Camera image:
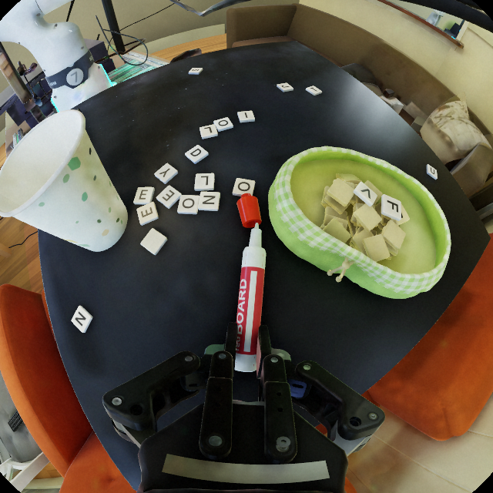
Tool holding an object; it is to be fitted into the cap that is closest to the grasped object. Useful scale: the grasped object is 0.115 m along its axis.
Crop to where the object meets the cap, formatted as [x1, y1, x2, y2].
[210, 200, 310, 300]
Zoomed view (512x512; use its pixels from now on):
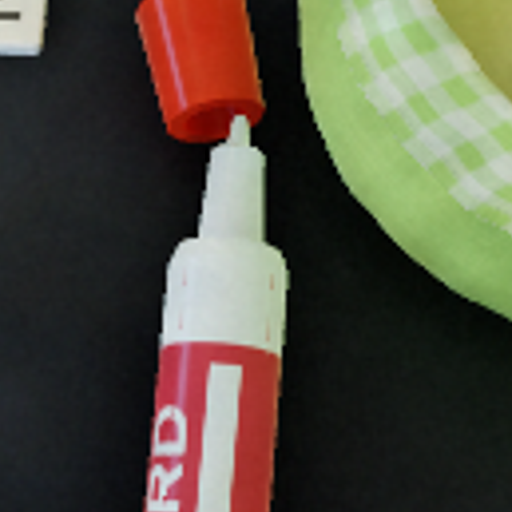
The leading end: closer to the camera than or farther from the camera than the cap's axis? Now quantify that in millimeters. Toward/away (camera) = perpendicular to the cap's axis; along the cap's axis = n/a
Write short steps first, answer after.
Leading end at (240, 117), cap at (216, 120)
Gap along the axis ≈ 3.0 mm
Pushed straight in, it lands at (236, 100)
Its miss has a component of 15.3 px closer to the camera
Scale that way ≈ 2.59 px/mm
Offset = 15.3 / 2.59 = 5.9 mm
So: closer, 5.9 mm
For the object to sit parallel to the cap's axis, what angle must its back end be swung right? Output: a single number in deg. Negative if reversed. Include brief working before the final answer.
Leading end at (240, 117)
50 mm back along its center line: (214, 433)
If it were straight, that would be at (311, 426)
The difference has a component of 96.8 px left
At about 6.88 px/mm, that's 96.8 / 6.88 = 14.1 mm
Its back end leans asin(14.1 / 50) = 16° that way, so its leading end points right
So: 16
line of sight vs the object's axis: 67 degrees
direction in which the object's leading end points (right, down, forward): [0.09, -0.95, 0.29]
